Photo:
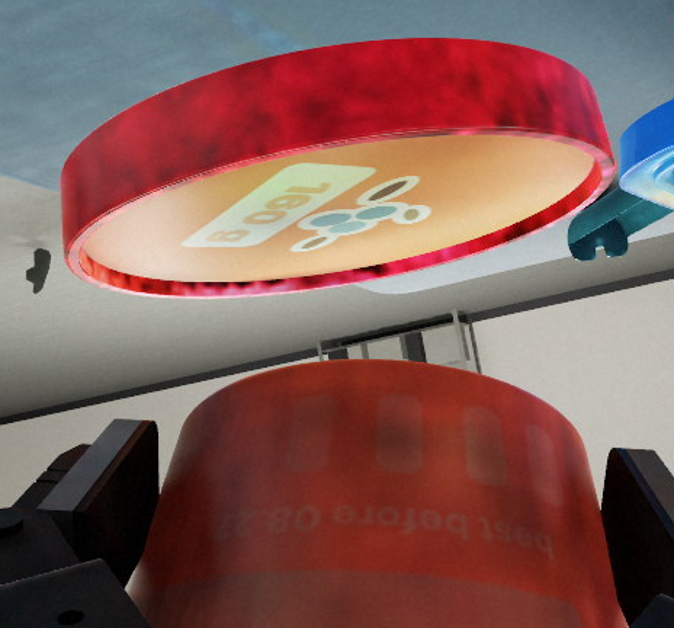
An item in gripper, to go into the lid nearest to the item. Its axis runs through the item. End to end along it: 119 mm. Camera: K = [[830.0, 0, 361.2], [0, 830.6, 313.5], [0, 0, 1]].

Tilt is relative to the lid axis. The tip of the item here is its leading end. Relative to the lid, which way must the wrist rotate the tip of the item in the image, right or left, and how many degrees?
Left, 11 degrees
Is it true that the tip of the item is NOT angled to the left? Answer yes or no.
yes
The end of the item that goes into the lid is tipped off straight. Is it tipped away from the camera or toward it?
away
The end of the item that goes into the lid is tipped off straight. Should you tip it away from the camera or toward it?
toward
